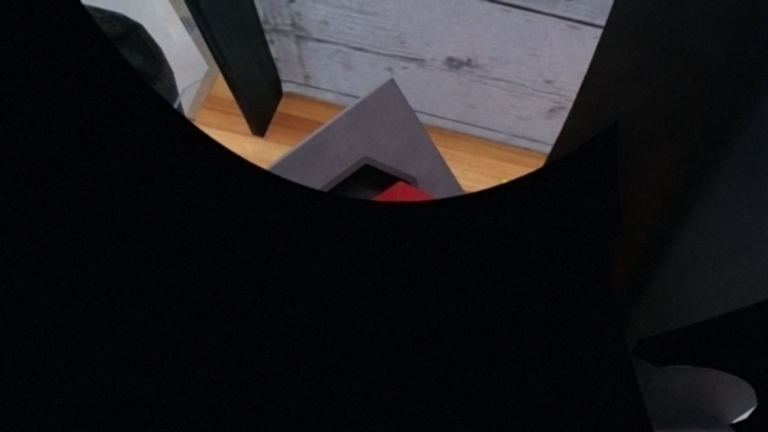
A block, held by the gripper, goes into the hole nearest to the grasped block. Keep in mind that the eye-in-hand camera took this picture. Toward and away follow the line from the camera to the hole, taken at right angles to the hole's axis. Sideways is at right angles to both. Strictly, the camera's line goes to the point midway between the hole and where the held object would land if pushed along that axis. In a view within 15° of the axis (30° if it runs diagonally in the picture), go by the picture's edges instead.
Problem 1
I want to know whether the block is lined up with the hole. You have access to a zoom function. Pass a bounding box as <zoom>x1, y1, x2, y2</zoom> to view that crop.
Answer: <zoom>280, 90, 490, 300</zoom>
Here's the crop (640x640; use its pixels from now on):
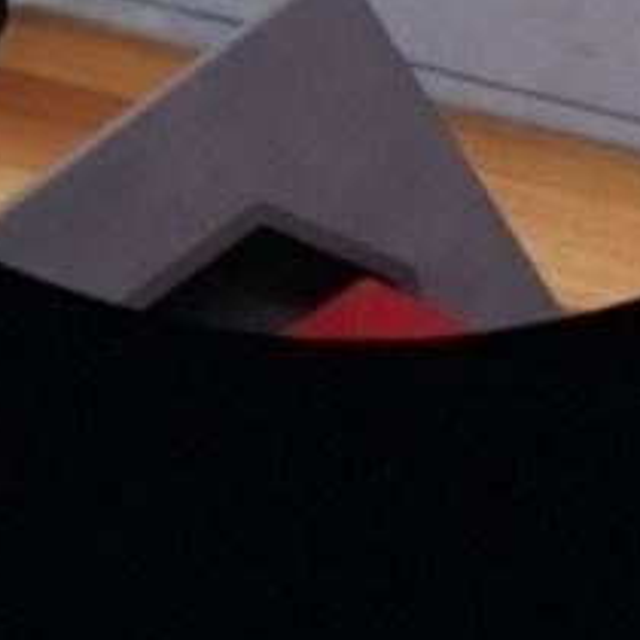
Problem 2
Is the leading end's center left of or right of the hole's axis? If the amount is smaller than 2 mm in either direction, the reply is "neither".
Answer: right
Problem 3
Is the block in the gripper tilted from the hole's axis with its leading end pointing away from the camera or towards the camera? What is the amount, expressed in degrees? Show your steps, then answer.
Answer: Leading end at [378, 421]
10 mm back along its center line: [375, 446]
If it were straight, that would be at [392, 446]
The difference has a component of 7.2 px towards the camera
At about 6.83 px/mm, that's 7.2 / 6.83 = 1.1 mm
Its back end leans asin(1.1 / 10) = 6° that way, so its leading end points away from the camera
Final answer: away, 6°
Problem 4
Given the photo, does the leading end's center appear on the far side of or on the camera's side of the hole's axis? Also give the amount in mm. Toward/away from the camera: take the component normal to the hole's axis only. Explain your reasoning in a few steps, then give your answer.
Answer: Leading end at [378, 421], hole at [277, 370]
Gap along the axis ≈ 16.6 mm
Pushed straight in, it lands at [357, 386]
Its miss has a component of 49.6 px away from the camera
Scale that way ≈ 6.03 px/mm
Offset = 49.6 / 6.03 = 8.2 mm
Final answer: far side, 8.2 mm
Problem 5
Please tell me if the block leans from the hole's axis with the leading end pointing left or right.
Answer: right
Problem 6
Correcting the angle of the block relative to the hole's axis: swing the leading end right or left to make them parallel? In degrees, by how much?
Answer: left, 12°
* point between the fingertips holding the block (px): [359, 443]
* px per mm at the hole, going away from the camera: 6.1
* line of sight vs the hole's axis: 18°
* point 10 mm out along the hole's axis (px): [285, 390]
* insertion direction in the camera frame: [-0.14, -0.30, 0.94]
